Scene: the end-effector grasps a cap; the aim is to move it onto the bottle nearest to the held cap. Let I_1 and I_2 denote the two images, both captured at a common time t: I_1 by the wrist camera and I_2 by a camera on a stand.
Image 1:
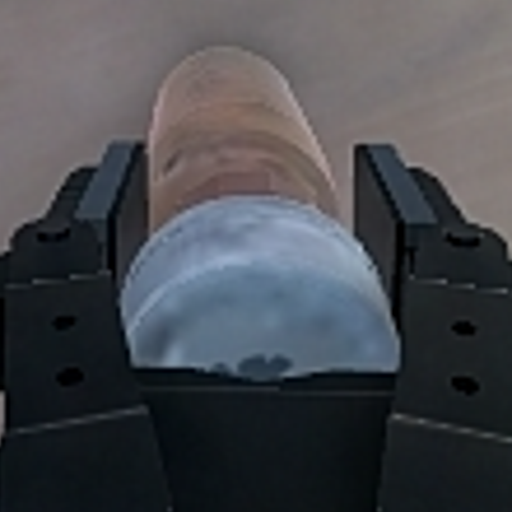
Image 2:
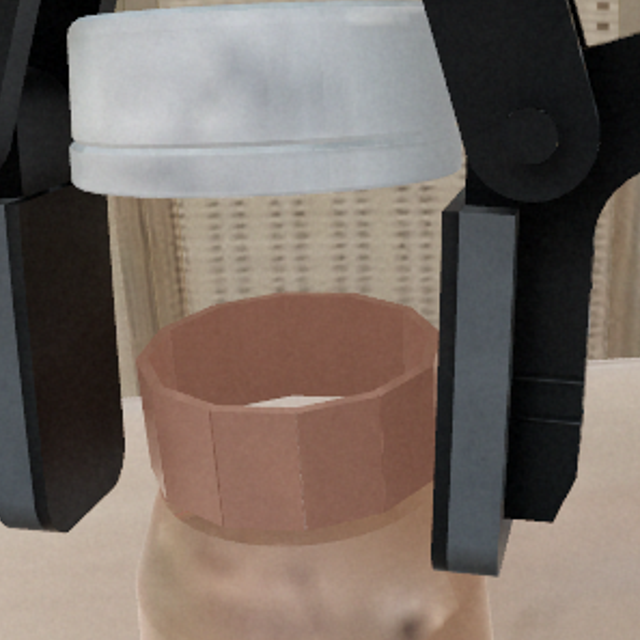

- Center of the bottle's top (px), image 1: [248, 284]
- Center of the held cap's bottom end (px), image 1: [252, 319]
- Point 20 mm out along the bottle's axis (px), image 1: [251, 336]
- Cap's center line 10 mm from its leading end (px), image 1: [255, 361]
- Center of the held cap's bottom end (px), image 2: [267, 170]
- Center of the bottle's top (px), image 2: [288, 344]
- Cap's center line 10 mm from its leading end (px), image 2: [263, 76]
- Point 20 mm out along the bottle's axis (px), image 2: [276, 175]
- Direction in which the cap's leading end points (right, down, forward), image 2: [0.04, 0.92, 0.38]
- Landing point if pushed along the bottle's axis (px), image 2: [280, 355]
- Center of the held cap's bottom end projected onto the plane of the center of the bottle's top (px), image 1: [248, 266]

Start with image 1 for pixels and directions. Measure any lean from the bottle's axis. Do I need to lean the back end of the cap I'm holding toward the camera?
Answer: Yes.

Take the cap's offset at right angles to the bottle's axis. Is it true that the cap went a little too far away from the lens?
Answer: No

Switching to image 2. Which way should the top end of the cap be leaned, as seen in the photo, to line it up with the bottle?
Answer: Left
